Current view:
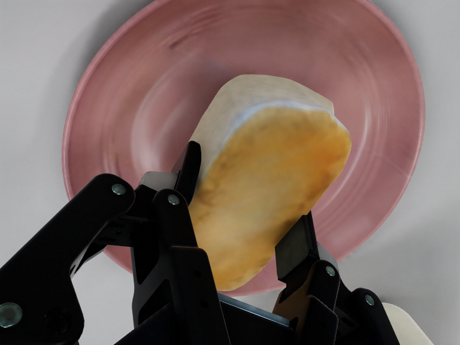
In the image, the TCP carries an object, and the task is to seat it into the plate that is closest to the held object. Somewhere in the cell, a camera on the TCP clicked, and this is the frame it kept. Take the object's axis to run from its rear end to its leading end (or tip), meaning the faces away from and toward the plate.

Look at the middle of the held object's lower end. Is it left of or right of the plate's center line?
left

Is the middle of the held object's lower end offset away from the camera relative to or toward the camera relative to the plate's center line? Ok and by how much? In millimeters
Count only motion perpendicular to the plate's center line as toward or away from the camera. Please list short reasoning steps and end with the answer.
Leading end at (232, 168), plate at (256, 174)
Gap along the axis ≈ 6.6 mm
Pushed straight in, it lands at (230, 161)
Its miss has a component of 21.5 px toward the camera
Scale that way ≈ 1.54 px/mm
Offset = 21.5 / 1.54 = 14.0 mm
So: toward, 14.0 mm

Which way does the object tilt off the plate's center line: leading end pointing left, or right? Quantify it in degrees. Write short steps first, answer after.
Leading end at (232, 168)
30 mm back along its center line: (247, 205)
If it were straight, that would be at (244, 201)
The difference has a component of 1.3 px right
At about 2.21 px/mm, that's 1.3 / 2.21 = 0.6 mm
Its rear end leans asin(0.6 / 30) = 1° that way, so its leading end points left
So: left, 1°
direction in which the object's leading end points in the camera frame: [-0.22, -0.57, 0.79]
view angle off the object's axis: 37°
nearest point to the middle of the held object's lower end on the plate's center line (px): (259, 180)
